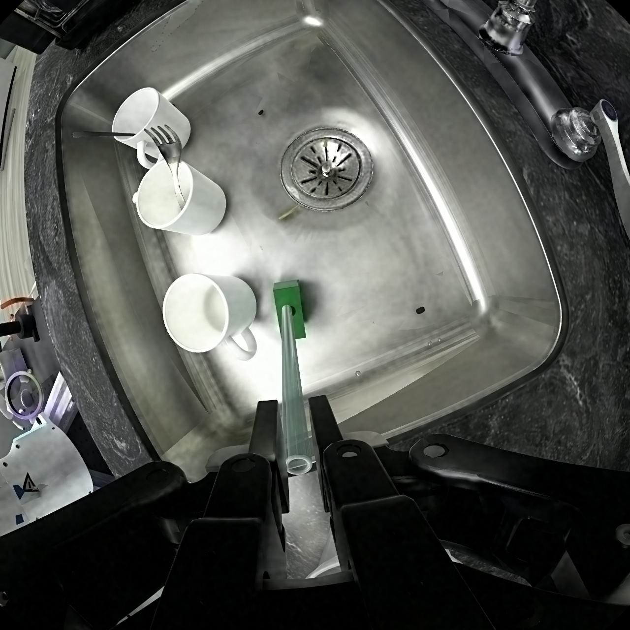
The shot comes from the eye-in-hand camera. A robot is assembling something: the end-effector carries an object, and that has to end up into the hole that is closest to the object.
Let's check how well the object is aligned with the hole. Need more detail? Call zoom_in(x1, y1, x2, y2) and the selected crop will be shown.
zoom_in(250, 250, 350, 350)
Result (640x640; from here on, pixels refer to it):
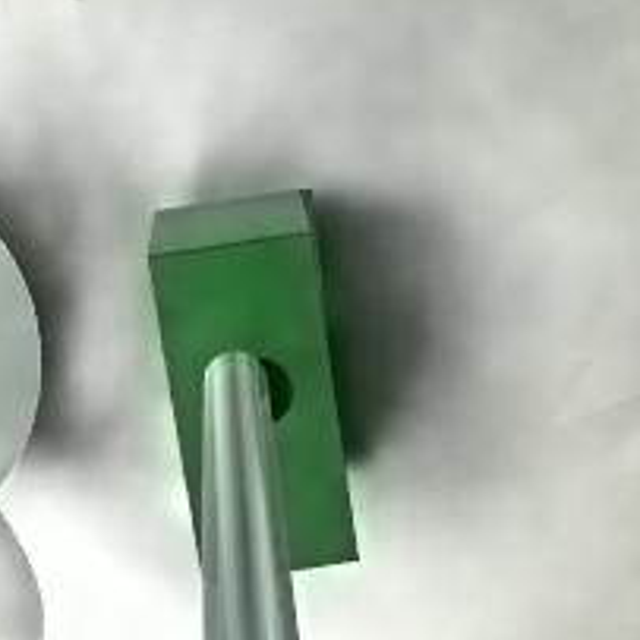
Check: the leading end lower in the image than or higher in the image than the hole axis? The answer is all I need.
higher
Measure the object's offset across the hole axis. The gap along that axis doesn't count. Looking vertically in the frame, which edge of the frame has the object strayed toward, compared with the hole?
The top edge
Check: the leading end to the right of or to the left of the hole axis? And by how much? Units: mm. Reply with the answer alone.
3 mm left
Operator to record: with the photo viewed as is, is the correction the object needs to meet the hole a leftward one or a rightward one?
Rightward
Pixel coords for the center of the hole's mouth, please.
[257, 392]
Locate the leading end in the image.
[235, 382]
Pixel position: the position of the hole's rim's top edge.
[256, 357]
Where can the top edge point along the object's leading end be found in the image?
[234, 351]
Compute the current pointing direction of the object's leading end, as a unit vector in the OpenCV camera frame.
[-0.11, -0.27, 0.96]
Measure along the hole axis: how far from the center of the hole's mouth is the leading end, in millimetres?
Unclear from nearly end-on: about 0 to 12 mm. A side view would settle it.
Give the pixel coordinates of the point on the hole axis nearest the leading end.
[257, 399]
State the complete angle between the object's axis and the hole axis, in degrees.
0.3
